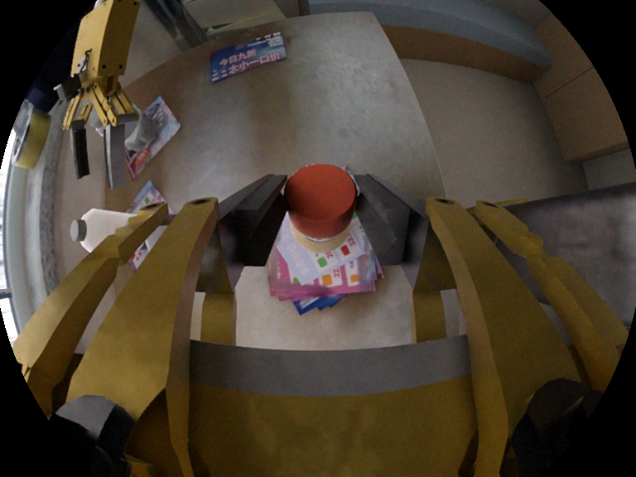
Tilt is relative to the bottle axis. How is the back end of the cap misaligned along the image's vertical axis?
Tilted up
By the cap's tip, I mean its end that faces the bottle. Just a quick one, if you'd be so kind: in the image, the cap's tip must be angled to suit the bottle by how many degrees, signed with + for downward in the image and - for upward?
-22.5°
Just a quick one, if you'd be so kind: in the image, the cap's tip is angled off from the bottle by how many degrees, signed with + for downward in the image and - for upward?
+22.5°
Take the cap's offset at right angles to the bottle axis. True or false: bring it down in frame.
True
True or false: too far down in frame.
False
